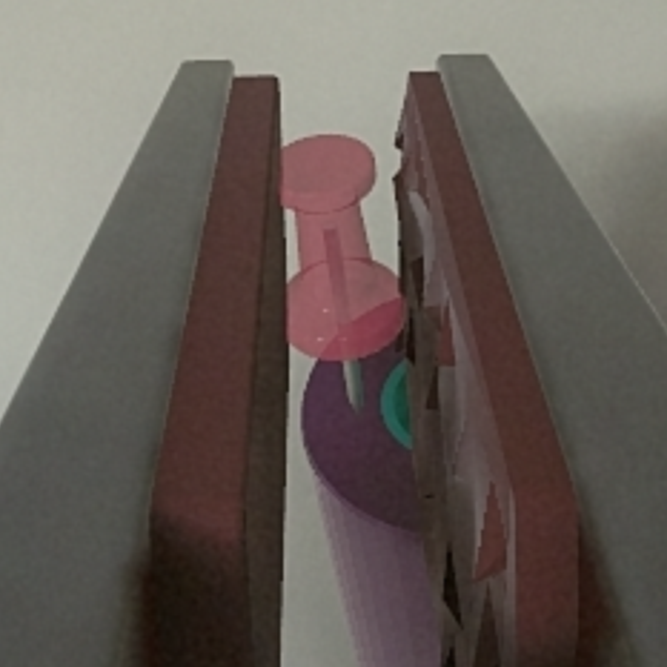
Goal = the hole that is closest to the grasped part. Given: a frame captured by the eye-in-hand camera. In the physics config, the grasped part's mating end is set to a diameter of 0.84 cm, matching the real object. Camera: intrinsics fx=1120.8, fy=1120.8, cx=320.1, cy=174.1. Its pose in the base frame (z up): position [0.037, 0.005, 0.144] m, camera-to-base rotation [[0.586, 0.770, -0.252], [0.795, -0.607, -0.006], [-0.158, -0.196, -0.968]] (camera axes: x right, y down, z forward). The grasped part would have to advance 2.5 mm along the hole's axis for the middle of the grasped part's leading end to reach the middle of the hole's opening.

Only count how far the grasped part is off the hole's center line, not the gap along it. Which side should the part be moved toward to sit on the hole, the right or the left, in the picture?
right
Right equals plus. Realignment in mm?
7 mm
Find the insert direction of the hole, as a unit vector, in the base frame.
[0.50, -0.36, -0.79]
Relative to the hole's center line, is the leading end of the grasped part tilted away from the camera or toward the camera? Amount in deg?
Toward, 5.5°
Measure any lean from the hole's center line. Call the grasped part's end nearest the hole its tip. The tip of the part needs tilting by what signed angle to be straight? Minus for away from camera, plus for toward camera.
-5.5°
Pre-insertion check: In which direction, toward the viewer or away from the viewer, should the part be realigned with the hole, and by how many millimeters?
Away from the viewer, 3 mm
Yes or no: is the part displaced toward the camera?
Yes
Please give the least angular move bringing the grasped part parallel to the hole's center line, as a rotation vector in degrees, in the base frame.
[3, 4, 0]
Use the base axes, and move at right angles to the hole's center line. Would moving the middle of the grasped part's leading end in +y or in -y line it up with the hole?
+y
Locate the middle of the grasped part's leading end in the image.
(359, 420)
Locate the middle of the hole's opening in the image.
(454, 399)
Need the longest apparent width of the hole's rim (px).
123 px
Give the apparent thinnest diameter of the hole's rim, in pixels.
98 px
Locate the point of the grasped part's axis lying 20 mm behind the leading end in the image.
(327, 207)
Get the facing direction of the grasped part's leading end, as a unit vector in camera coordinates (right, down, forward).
[0.12, 0.82, 0.57]
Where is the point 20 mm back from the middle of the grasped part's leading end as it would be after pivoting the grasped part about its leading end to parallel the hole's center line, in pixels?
(324, 227)
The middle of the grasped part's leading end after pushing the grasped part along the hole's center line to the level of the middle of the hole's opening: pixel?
(363, 440)
